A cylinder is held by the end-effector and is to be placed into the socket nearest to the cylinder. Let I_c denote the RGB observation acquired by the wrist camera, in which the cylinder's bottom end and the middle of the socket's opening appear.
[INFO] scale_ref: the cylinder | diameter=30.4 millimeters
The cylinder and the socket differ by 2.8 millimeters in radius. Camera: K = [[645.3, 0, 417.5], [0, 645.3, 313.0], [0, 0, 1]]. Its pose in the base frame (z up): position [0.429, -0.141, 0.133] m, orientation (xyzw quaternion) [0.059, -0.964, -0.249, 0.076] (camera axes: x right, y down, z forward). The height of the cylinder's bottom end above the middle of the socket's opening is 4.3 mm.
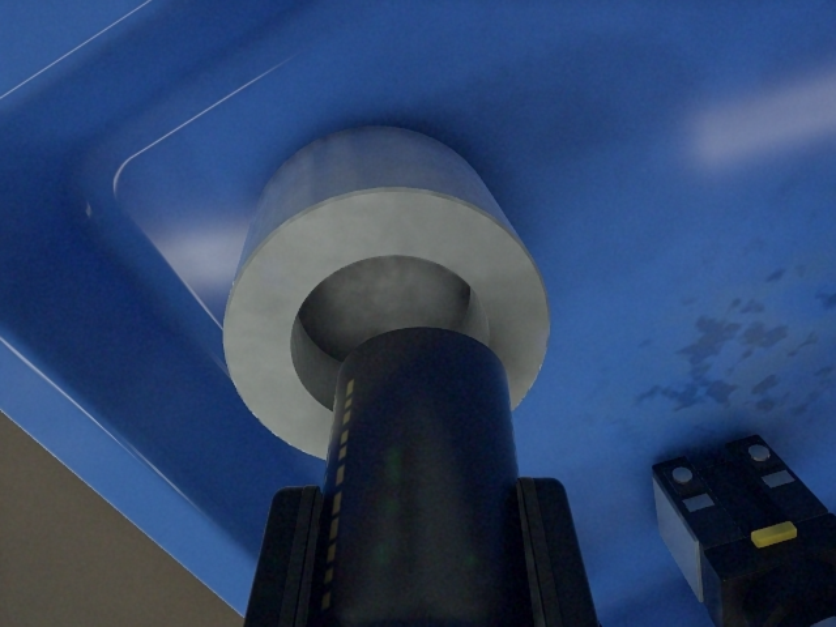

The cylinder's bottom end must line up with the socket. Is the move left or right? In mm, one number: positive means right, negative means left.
-4.3
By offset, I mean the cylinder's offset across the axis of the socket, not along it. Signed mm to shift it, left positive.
4.3 mm
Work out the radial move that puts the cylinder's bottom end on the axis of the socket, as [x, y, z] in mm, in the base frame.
[5.9, -4.8, 0.0]
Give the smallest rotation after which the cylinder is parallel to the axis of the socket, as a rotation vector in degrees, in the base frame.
[14, -5, 0]
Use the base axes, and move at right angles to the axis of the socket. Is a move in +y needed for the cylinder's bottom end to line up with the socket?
no
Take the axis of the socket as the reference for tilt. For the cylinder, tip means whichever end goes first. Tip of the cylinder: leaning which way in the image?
Right
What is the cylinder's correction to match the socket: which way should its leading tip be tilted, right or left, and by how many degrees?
Left, 8.9 degrees
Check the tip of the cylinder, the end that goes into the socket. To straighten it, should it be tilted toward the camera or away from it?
Away from it
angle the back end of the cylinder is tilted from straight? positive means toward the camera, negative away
-12.4°
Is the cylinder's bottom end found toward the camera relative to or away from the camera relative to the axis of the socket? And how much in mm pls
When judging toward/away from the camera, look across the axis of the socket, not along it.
6.3 mm away
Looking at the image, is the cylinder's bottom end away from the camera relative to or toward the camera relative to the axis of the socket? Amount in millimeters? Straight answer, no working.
6.3 mm away
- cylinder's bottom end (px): (422, 383)
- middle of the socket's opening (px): (391, 346)
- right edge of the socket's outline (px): (489, 328)
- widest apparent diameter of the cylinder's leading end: 169 px
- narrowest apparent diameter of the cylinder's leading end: 112 px
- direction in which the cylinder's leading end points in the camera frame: [0.01, -0.68, 0.73]
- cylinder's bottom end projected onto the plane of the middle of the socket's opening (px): (419, 370)
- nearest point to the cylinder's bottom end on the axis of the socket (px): (393, 359)
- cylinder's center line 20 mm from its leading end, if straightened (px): (438, 459)
